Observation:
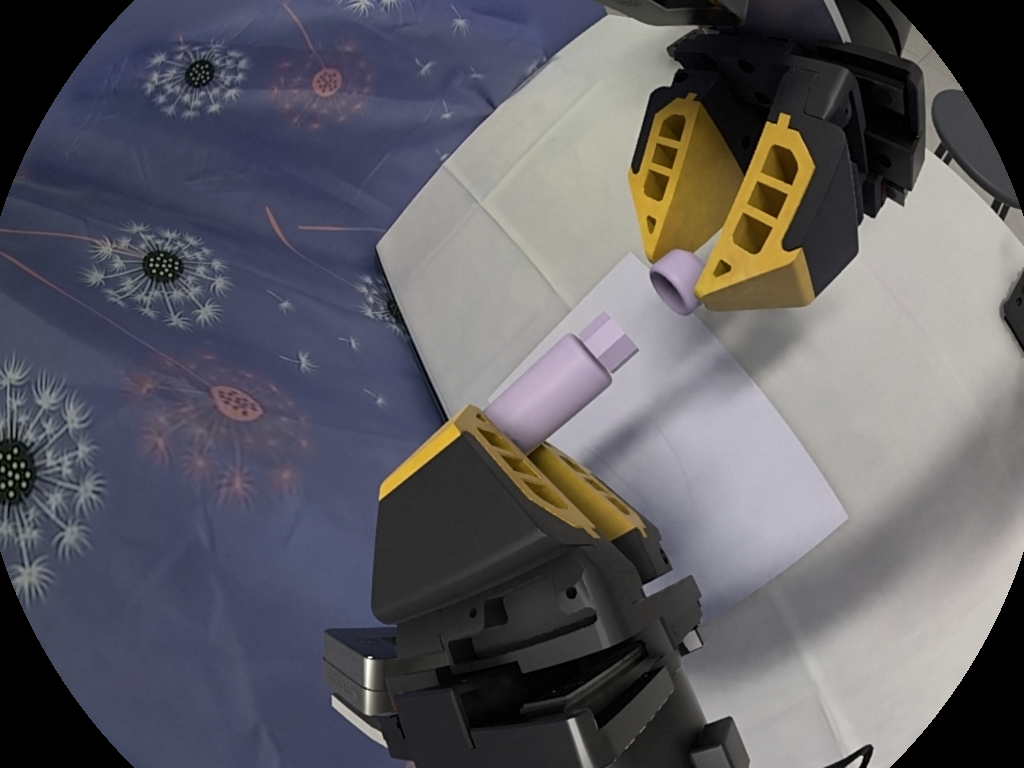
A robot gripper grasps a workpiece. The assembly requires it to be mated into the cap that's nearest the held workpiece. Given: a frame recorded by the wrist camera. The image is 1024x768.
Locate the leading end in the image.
(622, 330)
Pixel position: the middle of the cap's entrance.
(667, 293)
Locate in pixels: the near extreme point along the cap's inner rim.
(675, 287)
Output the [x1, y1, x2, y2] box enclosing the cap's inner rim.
[650, 271, 685, 314]
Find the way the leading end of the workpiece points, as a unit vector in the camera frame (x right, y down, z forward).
[0.70, -0.65, -0.29]
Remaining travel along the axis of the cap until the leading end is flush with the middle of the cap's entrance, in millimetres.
23.3 mm
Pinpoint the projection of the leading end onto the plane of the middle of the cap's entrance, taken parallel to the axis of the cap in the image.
(675, 287)
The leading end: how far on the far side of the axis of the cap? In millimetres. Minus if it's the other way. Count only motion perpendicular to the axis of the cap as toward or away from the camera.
-9.0
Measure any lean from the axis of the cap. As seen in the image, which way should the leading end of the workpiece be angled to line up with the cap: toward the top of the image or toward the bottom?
bottom
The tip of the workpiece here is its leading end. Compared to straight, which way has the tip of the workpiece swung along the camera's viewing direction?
Toward the camera
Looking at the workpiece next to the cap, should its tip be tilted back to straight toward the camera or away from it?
Its tip should be tilted back away from the camera.
